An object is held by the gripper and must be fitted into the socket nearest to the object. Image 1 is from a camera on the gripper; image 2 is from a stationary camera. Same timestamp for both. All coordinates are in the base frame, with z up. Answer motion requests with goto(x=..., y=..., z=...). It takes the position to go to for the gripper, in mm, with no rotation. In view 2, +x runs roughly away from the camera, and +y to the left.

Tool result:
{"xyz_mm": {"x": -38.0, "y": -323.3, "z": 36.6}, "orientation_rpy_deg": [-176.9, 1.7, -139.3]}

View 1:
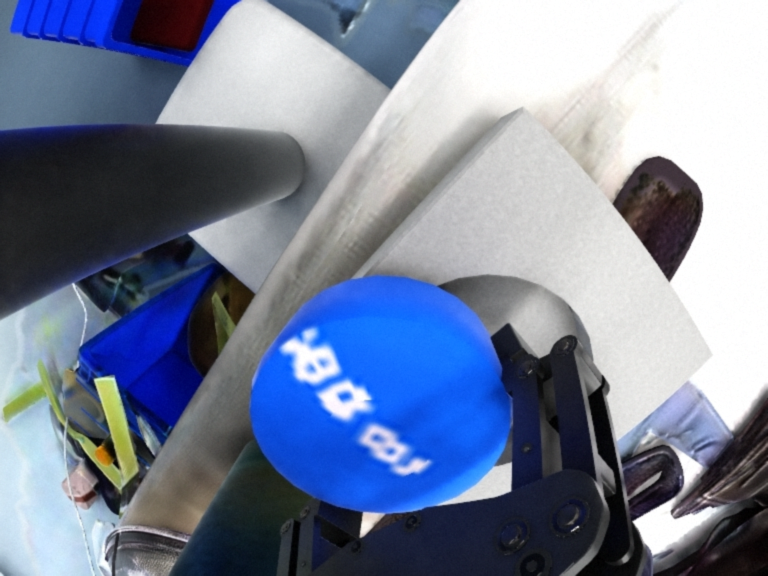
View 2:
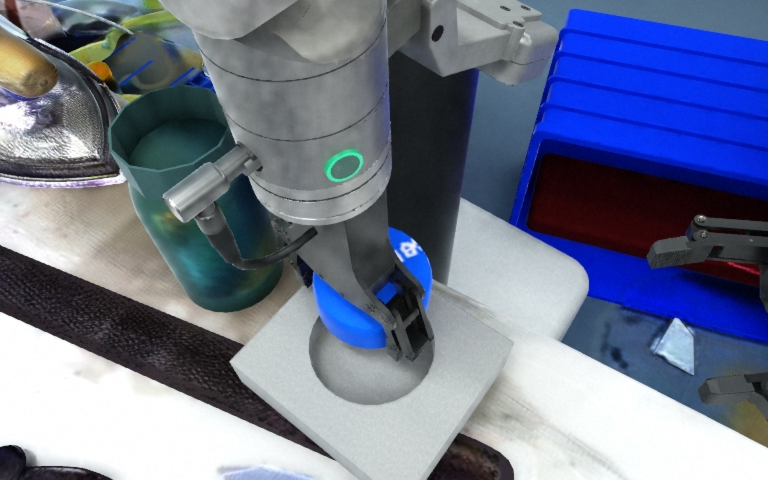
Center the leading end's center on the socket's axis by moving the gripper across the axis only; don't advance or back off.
goto(x=-70.0, y=-318.7, z=36.6)
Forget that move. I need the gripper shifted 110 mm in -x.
goto(x=-148.0, y=-323.3, z=36.6)
